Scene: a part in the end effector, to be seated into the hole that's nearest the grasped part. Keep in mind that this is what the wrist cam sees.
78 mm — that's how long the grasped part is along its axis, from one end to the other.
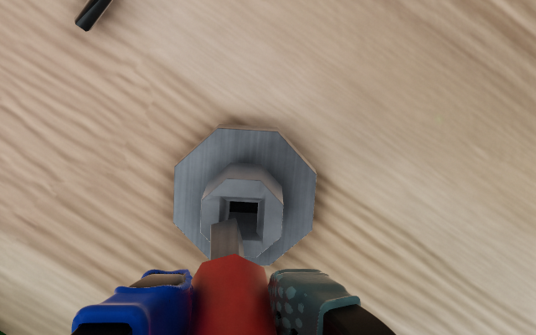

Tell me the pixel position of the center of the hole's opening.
(241, 218)
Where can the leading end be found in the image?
(226, 229)
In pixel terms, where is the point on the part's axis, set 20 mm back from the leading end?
(228, 262)
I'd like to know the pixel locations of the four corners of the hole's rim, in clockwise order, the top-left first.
(221, 197), (263, 200), (260, 239), (220, 236)
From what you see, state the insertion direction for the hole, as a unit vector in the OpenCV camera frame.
[0.00, -0.24, 0.97]
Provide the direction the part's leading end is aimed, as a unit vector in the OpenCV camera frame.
[-0.09, -0.33, 0.94]
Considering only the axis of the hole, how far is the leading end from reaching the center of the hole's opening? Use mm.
1.0 mm
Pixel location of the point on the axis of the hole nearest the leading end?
(241, 219)
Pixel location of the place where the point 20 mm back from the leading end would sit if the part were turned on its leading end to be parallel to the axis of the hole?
(221, 255)
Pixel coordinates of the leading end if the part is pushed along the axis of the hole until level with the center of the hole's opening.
(226, 228)
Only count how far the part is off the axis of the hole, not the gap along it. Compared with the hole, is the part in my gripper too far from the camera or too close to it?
It's too far from the camera.
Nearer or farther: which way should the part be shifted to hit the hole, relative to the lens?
Nearer
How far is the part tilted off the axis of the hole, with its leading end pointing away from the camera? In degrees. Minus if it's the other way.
-4
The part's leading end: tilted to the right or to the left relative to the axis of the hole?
left
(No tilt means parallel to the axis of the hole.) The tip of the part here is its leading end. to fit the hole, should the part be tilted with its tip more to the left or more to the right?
right
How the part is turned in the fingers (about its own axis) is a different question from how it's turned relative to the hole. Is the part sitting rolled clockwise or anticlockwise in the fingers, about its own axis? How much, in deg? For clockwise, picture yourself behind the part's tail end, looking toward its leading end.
18 deg anticlockwise
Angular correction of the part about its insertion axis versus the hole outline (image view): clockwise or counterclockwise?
clockwise
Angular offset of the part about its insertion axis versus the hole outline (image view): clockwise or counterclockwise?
counterclockwise
